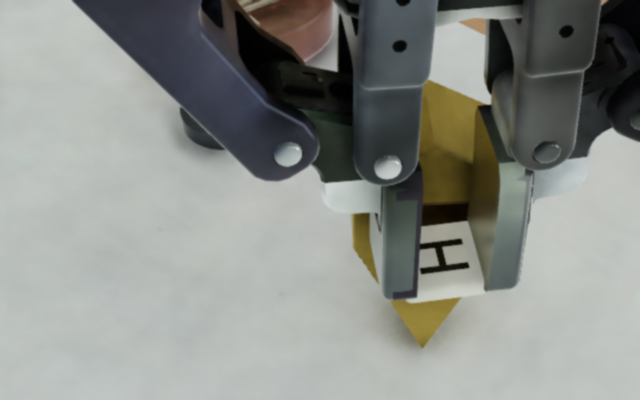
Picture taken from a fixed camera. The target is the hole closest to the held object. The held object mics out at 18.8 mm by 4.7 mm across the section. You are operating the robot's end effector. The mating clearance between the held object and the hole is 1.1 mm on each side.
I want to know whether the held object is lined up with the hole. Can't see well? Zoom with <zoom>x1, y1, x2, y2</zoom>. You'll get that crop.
<zoom>350, 180, 500, 330</zoom>
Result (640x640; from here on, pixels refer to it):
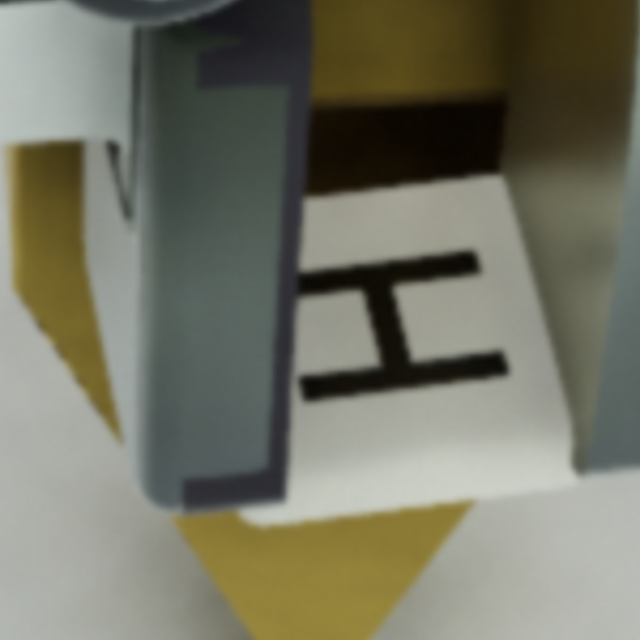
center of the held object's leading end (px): (348, 213)
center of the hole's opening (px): (345, 151)
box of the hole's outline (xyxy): [152, 98, 542, 204]
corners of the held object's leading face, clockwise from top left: (179, 206), (519, 163), (515, 219), (179, 262)
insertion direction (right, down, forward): [-0.03, -0.70, 0.71]
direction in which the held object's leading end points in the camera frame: [-0.11, -0.73, 0.67]
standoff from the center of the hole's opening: 1.4 mm
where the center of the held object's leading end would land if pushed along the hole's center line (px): (346, 195)
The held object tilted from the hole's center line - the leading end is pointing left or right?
left
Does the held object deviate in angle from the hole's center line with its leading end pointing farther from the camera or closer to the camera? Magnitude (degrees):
4° closer
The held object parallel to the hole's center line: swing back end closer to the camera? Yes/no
yes
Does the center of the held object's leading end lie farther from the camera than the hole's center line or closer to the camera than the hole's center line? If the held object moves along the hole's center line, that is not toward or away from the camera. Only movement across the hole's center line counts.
farther
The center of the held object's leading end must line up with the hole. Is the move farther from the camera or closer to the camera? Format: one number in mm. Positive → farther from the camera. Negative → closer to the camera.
-3.4
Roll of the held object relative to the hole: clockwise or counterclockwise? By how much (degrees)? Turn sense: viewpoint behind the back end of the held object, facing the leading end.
2° counterclockwise
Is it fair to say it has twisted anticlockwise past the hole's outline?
Yes
